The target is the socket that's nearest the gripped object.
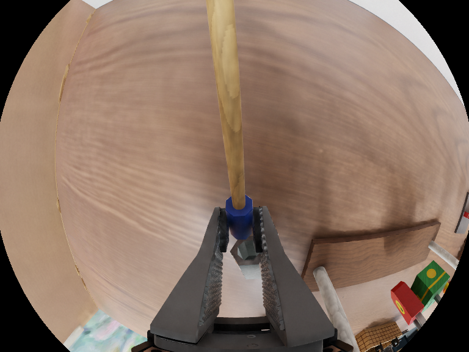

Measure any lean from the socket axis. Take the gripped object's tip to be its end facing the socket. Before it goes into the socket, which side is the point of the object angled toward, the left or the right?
It's angled toward the left.
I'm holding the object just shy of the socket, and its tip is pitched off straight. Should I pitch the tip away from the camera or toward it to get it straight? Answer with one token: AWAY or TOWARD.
TOWARD
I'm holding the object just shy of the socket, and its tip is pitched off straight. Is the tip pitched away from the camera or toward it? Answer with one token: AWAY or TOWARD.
AWAY
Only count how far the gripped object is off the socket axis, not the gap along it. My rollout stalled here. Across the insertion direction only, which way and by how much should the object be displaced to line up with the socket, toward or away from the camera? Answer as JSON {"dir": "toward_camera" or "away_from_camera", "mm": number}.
{"dir": "toward_camera", "mm": 10.7}
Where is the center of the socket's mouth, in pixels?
(248, 250)
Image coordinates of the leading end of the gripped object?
(241, 230)
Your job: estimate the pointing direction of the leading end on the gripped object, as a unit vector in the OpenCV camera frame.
[0.07, 0.67, 0.74]
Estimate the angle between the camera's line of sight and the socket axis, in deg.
24.7
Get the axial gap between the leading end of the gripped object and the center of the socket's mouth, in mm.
13.5
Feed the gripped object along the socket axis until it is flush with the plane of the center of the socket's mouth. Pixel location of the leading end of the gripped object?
(243, 238)
